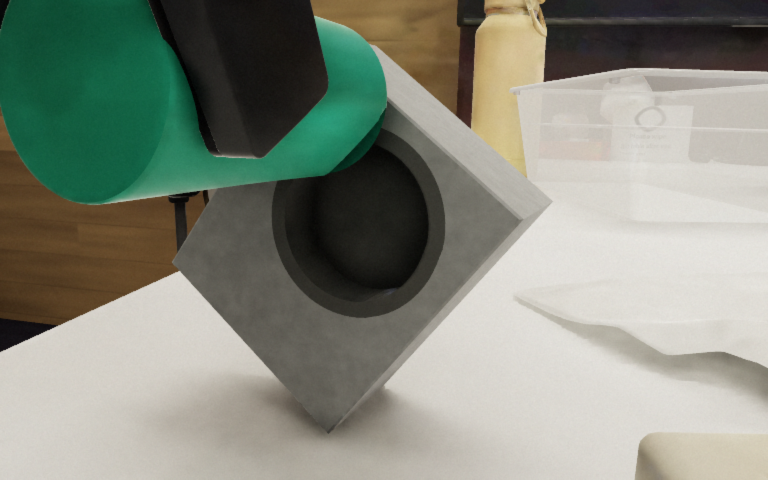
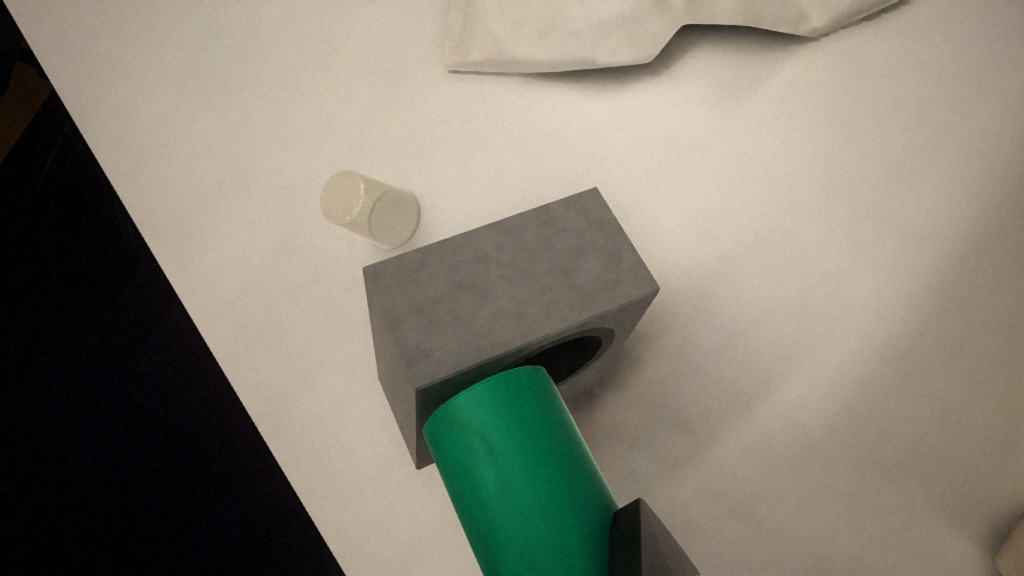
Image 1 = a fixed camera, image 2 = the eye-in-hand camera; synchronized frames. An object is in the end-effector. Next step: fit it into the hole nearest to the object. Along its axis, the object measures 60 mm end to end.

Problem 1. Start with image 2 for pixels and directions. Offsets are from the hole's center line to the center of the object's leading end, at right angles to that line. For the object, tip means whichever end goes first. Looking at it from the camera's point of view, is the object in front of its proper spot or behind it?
front
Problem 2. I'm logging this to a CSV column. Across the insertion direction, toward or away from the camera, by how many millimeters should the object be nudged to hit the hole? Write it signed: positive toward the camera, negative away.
-22.8
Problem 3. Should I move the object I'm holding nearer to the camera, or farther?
I should move it farther.
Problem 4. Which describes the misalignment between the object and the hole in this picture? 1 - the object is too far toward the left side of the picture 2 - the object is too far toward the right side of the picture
1
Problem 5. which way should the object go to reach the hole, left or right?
right
